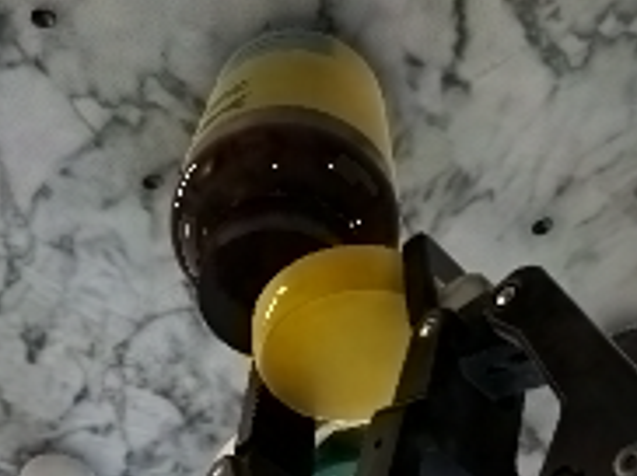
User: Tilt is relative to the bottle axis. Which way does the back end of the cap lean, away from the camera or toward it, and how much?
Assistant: Away from the camera, 6 degrees.
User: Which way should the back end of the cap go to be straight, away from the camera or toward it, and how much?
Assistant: Toward the camera, 6 degrees.
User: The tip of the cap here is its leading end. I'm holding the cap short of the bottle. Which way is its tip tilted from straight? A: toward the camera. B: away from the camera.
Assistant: A
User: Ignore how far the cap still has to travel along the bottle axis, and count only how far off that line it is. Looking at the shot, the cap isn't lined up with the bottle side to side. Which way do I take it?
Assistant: Left
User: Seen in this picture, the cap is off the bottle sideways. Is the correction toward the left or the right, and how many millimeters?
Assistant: Toward the left, 21.8 mm
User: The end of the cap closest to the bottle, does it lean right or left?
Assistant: It leans left.
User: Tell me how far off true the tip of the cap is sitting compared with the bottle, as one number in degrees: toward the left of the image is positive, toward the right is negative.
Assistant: 4°
